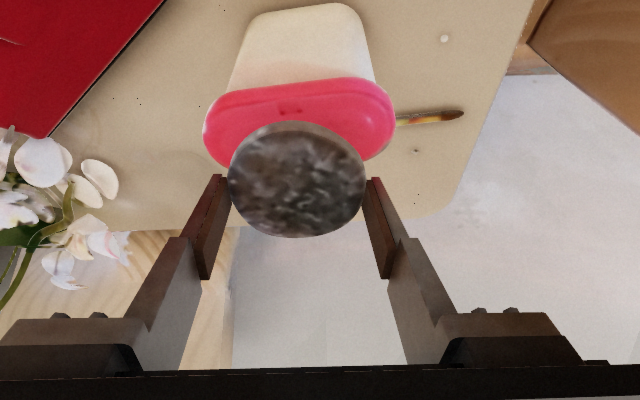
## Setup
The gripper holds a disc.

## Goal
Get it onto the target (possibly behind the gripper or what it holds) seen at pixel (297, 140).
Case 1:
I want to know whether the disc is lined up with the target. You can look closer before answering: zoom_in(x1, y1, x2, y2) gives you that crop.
zoom_in(100, 0, 440, 340)
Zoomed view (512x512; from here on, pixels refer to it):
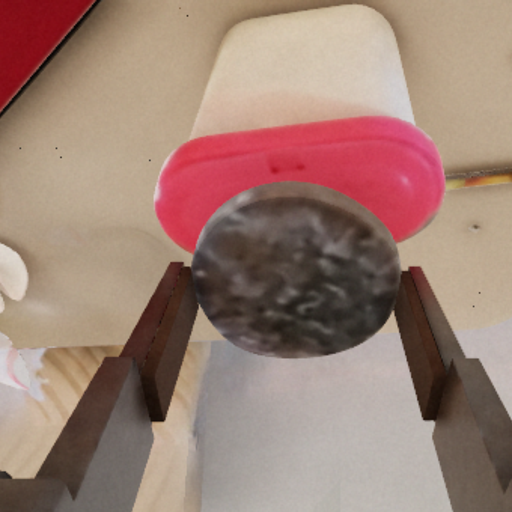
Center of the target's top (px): [296, 210]
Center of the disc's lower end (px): [295, 274]
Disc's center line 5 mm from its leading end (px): [295, 285]
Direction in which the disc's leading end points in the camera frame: [-0.04, -0.71, 0.71]
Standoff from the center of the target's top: 29.9 mm
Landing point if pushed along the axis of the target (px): [298, 210]
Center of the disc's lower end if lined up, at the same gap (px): [294, 274]
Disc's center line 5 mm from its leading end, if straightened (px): [295, 286]
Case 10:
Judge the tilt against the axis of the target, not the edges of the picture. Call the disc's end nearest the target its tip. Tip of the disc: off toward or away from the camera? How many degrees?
Away, 7°
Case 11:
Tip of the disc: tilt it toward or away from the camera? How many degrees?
Toward, 7°
